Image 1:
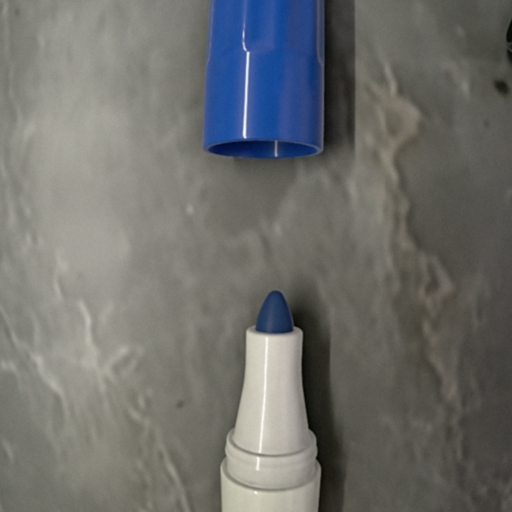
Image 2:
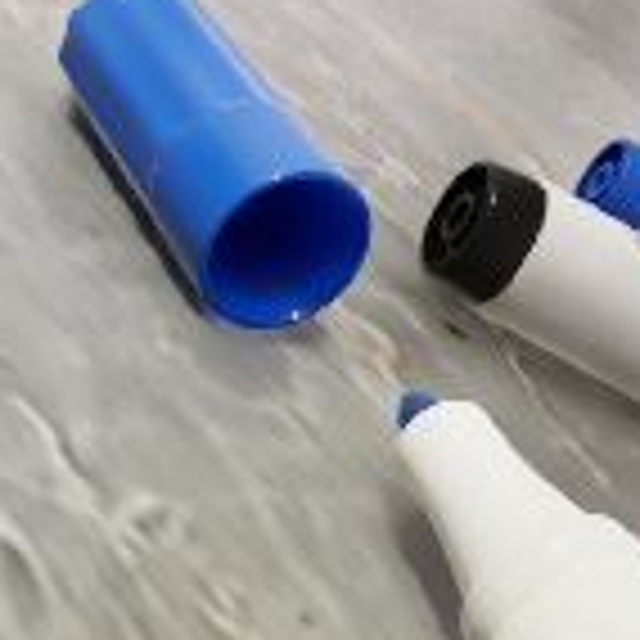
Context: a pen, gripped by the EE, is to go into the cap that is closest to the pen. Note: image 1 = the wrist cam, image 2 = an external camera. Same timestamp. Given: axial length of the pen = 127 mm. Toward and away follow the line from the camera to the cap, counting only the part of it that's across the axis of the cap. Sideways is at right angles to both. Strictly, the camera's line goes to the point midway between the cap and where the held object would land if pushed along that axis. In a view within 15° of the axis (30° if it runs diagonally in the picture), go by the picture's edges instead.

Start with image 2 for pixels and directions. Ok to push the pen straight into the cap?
Yes. It's lined up and straight, so guide it straight in.
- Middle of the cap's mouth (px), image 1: (262, 150)
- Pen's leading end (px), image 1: (275, 290)
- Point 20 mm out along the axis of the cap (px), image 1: (260, 315)
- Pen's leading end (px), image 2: (407, 396)
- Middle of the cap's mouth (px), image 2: (287, 252)
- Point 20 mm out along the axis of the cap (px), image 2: (409, 418)
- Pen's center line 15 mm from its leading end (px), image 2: (513, 541)
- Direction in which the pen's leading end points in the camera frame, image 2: [-0.35, -0.52, 0.78]
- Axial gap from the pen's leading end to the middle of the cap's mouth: 16.9 mm
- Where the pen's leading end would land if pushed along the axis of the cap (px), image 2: (305, 259)
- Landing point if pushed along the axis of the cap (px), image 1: (278, 150)
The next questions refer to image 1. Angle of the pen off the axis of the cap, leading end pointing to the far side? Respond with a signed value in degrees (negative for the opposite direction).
0
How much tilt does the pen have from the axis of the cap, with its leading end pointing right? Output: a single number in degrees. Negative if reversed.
1
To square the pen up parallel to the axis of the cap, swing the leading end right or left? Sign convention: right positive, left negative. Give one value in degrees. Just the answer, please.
-1
